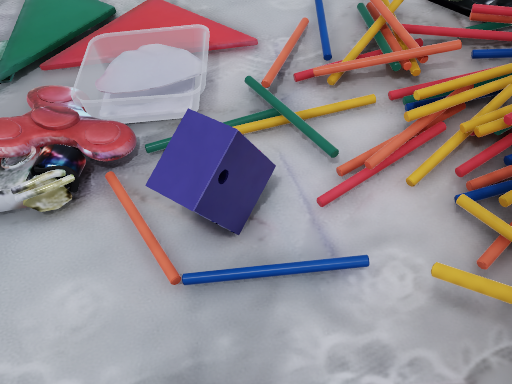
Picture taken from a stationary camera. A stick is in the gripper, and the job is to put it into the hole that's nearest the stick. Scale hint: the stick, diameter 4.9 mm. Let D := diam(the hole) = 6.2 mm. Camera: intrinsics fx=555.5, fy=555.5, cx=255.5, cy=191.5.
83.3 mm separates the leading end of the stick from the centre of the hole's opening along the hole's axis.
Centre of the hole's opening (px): (223, 176)
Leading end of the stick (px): (433, 269)
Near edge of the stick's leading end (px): (431, 267)
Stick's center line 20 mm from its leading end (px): (498, 290)
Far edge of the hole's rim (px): (227, 178)
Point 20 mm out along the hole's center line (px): (265, 197)
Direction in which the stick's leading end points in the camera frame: [-0.74, -0.23, 0.64]
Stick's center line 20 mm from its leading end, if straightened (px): (497, 299)
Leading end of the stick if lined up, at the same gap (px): (429, 276)
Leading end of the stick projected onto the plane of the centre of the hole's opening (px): (228, 171)

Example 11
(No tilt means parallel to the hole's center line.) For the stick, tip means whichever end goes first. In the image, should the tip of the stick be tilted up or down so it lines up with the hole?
up

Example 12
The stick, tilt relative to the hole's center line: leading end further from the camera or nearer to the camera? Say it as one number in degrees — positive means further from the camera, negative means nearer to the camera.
+12

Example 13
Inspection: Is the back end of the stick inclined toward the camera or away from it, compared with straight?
The back end is inclined 12° toward the camera.

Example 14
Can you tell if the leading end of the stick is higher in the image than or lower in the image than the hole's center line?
Higher

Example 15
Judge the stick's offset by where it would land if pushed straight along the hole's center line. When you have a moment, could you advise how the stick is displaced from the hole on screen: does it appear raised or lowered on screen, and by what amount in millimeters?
Raised, 2.7 mm
